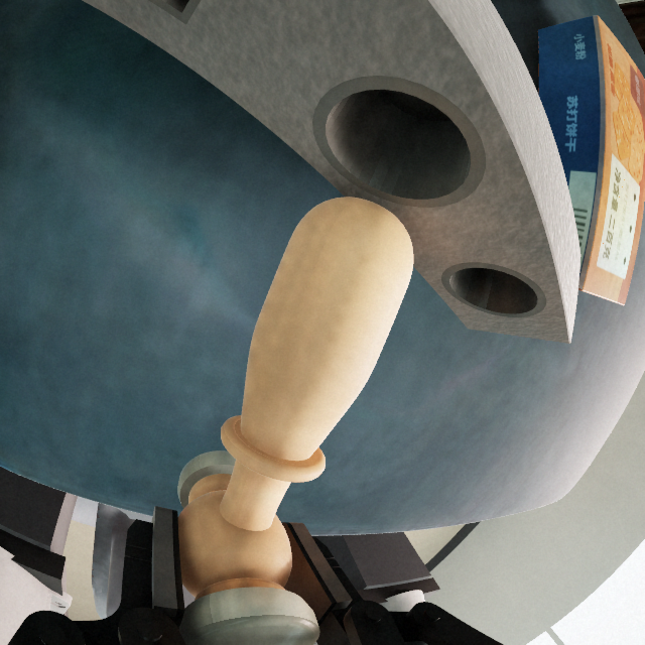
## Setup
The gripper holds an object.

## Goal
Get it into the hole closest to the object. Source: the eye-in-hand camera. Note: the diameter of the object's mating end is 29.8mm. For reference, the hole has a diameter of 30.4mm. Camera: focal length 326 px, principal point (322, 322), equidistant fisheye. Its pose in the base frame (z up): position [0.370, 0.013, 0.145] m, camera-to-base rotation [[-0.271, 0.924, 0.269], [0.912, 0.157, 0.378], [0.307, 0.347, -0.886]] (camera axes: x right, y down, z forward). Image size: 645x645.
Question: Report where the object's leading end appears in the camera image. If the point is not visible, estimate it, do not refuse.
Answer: (371, 207)

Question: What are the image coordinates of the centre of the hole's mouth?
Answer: (395, 151)

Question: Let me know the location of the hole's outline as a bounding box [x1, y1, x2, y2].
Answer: [325, 89, 470, 199]

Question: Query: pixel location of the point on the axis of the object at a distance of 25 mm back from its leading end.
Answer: (333, 301)

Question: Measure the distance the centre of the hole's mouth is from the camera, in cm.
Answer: 6.9 cm

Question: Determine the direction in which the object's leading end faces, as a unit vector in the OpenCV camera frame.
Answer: [0.38, -0.92, -0.03]

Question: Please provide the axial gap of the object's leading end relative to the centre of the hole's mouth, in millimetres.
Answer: 3.4

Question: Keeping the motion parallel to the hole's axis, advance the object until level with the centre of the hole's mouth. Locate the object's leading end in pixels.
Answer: (375, 197)

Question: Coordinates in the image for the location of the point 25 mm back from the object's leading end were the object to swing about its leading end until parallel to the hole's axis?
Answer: (333, 297)

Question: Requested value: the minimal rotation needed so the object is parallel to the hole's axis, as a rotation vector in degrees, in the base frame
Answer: [-1, -11, -6]

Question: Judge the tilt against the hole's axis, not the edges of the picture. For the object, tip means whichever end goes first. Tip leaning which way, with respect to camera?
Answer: Toward the camera.

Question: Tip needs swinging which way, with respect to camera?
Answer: Away from the camera.

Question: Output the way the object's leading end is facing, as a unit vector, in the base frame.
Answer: [-0.97, 0.19, -0.18]

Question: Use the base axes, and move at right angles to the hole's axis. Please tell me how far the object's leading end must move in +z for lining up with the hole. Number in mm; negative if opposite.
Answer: 15.6

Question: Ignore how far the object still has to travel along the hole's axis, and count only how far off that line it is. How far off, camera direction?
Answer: 18.7 mm too far from the camera.

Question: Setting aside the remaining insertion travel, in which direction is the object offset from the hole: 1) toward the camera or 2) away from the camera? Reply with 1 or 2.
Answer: 2

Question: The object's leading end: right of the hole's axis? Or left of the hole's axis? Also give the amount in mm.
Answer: 0.1 mm left
